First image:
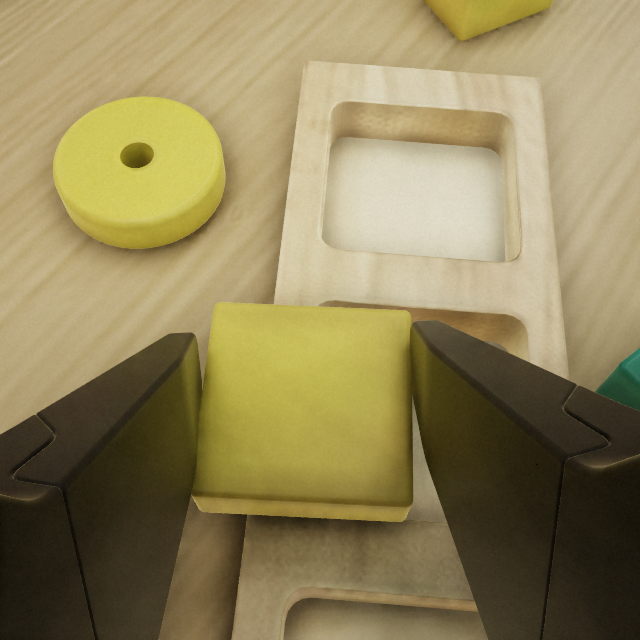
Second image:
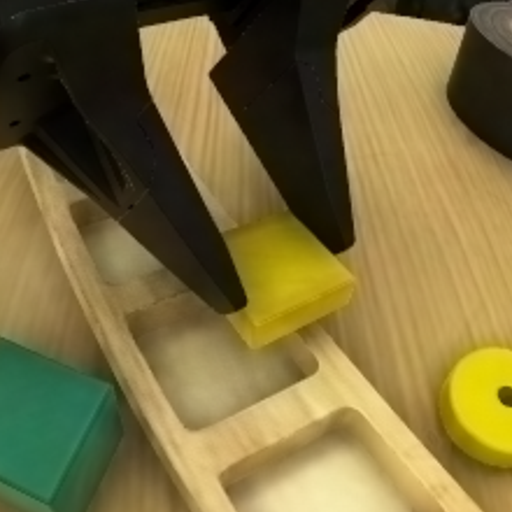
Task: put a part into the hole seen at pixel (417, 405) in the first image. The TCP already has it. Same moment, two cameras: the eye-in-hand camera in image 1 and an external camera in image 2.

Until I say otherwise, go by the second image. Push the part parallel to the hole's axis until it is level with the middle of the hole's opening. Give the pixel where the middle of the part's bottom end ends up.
(267, 301)
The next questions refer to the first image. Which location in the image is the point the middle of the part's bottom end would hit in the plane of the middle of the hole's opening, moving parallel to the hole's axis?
(307, 432)
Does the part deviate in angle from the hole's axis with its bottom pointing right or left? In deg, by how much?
1° right
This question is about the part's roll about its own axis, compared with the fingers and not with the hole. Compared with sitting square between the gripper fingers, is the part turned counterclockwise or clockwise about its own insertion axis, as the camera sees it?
Clockwise
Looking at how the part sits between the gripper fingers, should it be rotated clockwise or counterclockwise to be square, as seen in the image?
Counterclockwise
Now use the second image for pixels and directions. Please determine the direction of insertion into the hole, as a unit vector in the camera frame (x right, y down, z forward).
[-0.17, 0.75, 0.64]
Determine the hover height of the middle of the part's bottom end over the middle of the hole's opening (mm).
5.8
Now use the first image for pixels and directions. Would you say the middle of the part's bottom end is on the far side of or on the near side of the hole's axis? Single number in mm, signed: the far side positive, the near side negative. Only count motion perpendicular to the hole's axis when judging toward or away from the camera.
-8.9
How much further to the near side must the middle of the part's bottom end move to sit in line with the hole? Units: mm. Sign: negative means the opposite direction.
-8.9
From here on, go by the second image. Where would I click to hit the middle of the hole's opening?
(220, 343)
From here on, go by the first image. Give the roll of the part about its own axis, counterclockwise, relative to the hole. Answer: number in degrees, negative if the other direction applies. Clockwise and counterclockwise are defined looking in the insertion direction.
2
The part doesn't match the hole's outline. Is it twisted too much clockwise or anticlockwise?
anticlockwise
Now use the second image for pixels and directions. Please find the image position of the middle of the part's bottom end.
(269, 287)
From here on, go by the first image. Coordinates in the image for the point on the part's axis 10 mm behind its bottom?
(306, 397)
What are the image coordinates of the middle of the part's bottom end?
(307, 420)
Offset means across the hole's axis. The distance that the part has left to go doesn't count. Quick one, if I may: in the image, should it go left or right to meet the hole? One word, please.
right
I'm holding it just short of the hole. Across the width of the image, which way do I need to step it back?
To the right.
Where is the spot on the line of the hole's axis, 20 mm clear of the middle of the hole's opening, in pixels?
(435, 355)
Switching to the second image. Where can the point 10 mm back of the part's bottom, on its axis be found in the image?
(273, 262)
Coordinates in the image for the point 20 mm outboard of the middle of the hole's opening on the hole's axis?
(223, 293)
